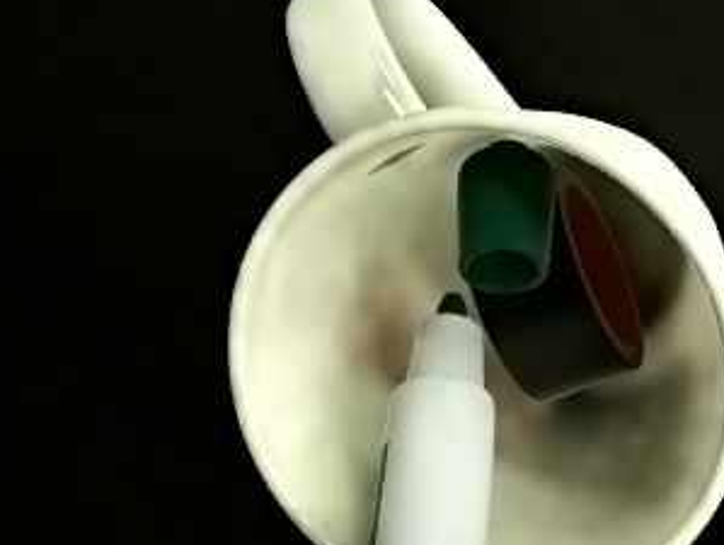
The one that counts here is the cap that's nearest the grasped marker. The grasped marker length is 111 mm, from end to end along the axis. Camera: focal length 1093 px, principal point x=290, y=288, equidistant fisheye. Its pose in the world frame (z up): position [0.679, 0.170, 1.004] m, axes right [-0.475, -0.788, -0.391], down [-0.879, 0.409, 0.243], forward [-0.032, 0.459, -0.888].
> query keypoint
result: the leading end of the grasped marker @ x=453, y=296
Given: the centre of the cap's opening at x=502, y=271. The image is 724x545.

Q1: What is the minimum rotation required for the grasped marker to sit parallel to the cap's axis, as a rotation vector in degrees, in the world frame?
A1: [-2, -2, -1]

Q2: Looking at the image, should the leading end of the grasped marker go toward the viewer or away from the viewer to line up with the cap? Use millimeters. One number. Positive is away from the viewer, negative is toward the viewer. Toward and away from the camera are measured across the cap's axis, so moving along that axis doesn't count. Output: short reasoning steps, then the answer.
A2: Leading end at x=453, y=296, cap at x=502, y=271
Gap along the axis ≈ 9.9 mm
Pushed straight in, it lands at x=458, y=249
Its miss has a component of 17.0 px toward the viewer
Scale that way ≈ 3.11 px/mm
Offset = 17.0 / 3.11 = 5.5 mm
Answer: +5.5

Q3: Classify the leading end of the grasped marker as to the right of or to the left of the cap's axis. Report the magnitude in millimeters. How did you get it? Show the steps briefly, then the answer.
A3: Leading end at x=453, y=296, cap at x=502, y=271
Gap along the axis ≈ 9.9 mm
Pushed straight in, it lands at x=458, y=249
Its miss has a component of 45.7 px to the left
Scale that way ≈ 5.51 px/mm
Offset = 45.7 / 5.51 = 8.3 mm
Answer: 8.3 mm left

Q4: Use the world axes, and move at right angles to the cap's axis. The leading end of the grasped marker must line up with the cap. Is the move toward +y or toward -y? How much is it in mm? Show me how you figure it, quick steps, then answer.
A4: Move to the right ≈ 8.3 mm, along [-0.55, -0.81, -0.21]
Move away from the viewer ≈ 5.5 mm, along [-0.54, 0.53, -0.65]
y: 8.3 × -0.81 + 5.5 × 0.53 = -3.8 mm
Answer: 3.8 mm -y

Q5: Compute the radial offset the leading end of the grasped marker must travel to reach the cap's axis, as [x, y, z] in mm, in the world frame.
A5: [-7.5, -3.8, -5.3]

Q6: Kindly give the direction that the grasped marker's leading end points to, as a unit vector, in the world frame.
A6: [0.62, -0.20, -0.76]

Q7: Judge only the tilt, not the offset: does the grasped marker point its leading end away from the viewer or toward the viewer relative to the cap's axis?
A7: Away

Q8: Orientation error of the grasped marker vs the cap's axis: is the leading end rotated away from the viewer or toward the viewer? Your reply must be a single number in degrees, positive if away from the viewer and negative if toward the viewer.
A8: +3
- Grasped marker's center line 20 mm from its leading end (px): x=443, y=396
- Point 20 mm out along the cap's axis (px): x=494, y=367
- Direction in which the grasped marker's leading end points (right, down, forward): [0.16, -0.81, 0.56]
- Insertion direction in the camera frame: [0.17, -0.84, 0.52]
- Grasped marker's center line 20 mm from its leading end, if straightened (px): x=441, y=398
